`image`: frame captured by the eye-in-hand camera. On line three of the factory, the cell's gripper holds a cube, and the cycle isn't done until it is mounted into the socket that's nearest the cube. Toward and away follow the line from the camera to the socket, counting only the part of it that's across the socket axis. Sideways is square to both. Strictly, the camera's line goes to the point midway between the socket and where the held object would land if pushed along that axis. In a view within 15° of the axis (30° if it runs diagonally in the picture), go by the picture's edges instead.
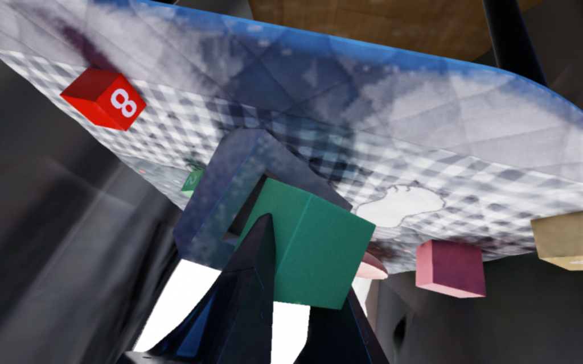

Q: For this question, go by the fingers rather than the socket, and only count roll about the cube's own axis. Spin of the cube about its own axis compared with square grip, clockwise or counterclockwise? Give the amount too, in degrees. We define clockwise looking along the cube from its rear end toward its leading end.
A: Counterclockwise, 6°
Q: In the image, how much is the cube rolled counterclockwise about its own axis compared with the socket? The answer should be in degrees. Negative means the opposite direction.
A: 8
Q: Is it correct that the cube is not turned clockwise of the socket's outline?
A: Yes
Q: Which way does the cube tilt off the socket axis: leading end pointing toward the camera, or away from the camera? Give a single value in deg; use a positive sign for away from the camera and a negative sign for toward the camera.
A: 5
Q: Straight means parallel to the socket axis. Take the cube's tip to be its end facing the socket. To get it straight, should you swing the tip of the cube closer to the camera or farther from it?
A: closer
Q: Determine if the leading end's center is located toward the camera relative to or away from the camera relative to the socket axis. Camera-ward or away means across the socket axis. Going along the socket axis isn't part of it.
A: Away
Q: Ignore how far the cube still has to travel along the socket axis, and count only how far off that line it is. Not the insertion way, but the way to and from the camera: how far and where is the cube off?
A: 4.6 mm too far from the camera
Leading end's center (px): (281, 224)
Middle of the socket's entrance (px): (273, 219)
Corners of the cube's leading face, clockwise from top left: (266, 176), (322, 203), (294, 265), (233, 250)
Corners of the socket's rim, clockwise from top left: (266, 168), (315, 203), (280, 264), (220, 240)
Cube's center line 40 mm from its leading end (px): (316, 249)
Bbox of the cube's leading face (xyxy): [233, 176, 322, 265]
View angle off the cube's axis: 34°
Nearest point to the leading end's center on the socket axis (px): (276, 222)
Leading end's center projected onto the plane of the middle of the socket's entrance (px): (278, 222)
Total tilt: 5°
